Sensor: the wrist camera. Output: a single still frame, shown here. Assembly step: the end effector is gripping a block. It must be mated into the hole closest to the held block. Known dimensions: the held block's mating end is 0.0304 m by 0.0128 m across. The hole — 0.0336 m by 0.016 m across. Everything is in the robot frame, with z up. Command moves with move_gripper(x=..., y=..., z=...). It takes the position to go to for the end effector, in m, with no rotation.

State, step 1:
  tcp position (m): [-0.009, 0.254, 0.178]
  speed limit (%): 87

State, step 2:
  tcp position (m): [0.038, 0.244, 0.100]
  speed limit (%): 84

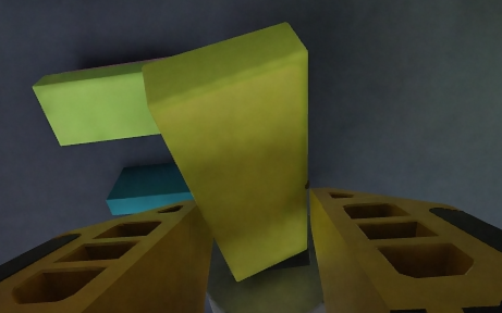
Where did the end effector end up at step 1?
[-0.009, 0.254, 0.178]
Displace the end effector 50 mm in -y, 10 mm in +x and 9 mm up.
move_gripper(x=0.048, y=0.194, z=0.109)
